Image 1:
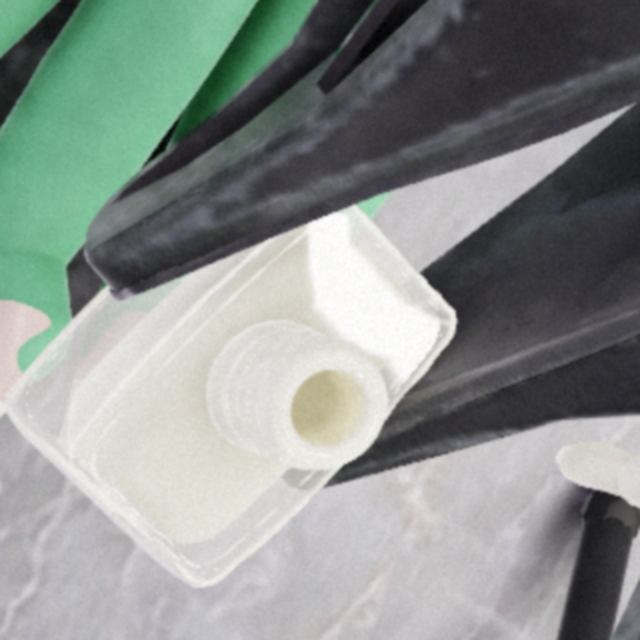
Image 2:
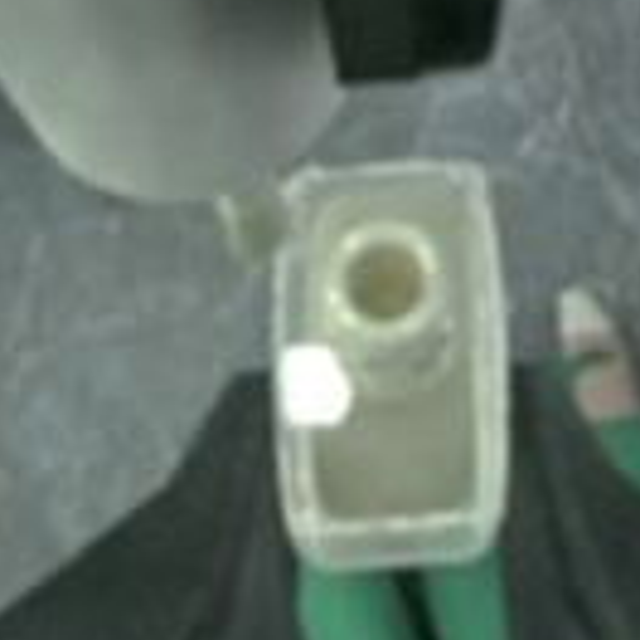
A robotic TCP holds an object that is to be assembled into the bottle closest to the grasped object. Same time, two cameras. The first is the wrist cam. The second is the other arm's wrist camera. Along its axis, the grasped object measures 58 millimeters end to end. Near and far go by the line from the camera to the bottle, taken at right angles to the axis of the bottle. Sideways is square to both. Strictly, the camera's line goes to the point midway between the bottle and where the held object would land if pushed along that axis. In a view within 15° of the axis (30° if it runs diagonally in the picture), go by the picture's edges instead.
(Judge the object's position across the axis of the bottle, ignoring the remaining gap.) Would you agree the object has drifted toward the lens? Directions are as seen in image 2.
Yes

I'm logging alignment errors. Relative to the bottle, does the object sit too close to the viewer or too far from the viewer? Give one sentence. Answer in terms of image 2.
It sits too close to the viewer.

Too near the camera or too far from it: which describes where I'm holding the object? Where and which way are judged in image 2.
Too near the camera.

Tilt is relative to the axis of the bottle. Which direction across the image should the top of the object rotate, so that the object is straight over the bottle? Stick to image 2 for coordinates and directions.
Right

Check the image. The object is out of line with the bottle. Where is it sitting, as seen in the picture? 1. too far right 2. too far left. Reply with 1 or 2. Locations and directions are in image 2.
2

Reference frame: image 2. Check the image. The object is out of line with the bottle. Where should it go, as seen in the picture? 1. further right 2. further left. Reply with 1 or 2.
1

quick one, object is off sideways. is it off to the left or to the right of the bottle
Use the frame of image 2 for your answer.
to the left
